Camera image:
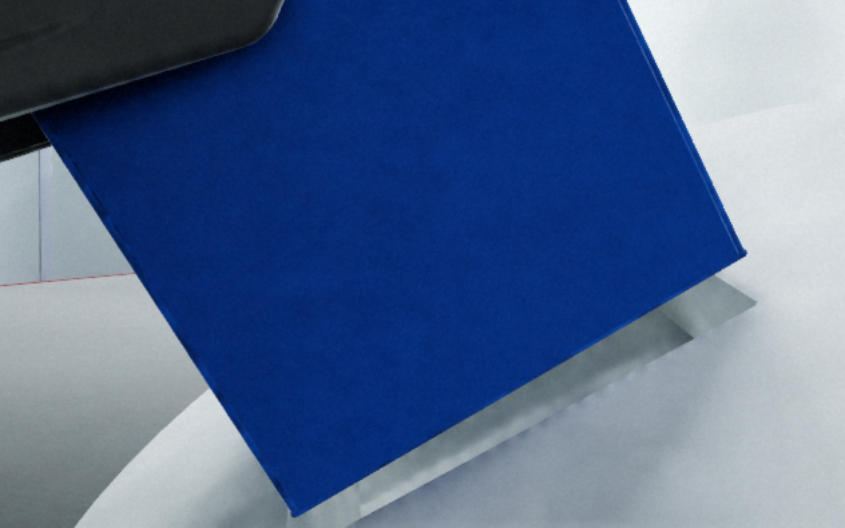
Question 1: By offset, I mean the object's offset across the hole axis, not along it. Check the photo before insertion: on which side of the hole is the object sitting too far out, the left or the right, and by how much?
The right, 0.7 mm
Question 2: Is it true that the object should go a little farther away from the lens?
No
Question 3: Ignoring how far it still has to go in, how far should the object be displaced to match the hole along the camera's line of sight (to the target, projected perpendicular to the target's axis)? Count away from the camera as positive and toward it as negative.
-0.9 mm
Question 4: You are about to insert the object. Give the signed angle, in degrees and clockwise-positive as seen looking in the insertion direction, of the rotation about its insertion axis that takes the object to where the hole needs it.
+4°
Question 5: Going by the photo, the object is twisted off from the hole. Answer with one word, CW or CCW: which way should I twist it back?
CW
